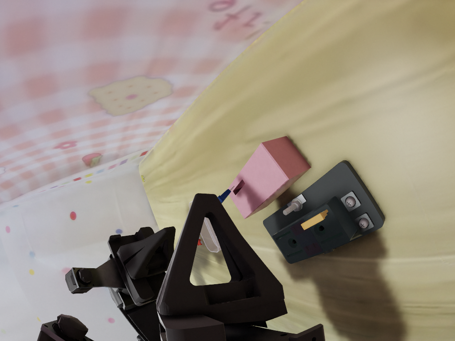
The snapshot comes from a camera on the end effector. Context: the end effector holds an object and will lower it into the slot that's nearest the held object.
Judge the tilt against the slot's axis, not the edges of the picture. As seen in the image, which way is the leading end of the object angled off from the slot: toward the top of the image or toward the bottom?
top
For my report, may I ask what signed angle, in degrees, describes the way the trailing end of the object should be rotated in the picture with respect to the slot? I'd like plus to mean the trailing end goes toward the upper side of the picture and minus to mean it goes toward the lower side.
+17°
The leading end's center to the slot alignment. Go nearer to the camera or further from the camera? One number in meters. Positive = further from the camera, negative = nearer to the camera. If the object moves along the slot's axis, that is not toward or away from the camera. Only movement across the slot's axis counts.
0.0005
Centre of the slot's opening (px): (238, 187)
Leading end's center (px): (230, 190)
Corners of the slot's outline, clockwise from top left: (242, 179), (245, 183), (235, 195), (232, 191)
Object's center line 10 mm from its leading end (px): (222, 198)
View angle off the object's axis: 54 deg
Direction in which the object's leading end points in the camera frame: [0.59, -0.50, 0.63]
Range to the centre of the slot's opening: 16.0 cm
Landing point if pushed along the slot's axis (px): (238, 187)
